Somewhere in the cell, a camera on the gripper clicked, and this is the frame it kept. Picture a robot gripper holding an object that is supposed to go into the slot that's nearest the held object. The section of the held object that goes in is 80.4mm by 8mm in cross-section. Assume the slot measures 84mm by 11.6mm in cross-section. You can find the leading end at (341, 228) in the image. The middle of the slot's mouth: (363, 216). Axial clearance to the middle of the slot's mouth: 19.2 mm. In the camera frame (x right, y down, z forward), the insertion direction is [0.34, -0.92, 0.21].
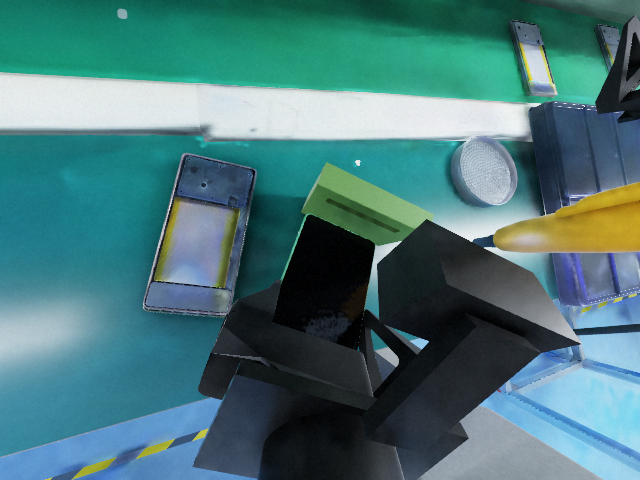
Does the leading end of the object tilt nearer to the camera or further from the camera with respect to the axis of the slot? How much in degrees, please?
further, 15°
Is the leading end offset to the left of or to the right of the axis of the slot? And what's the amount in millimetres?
left, 17.1 mm
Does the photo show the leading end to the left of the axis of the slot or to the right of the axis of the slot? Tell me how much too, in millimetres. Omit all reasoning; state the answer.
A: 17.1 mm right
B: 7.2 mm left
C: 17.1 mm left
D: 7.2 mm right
C
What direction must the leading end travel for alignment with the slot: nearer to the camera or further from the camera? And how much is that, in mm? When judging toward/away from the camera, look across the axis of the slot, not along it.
Hard to tell from this view: somewhere between 6.0 mm nearer and 6.0 mm further. A closer look or another angle would help.
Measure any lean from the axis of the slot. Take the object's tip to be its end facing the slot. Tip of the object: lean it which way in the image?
Right
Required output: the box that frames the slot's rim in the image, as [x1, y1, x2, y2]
[325, 197, 401, 232]
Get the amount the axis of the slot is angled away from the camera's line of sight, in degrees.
68°
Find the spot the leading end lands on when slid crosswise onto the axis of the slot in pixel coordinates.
(357, 233)
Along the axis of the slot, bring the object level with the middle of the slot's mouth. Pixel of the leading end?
(347, 212)
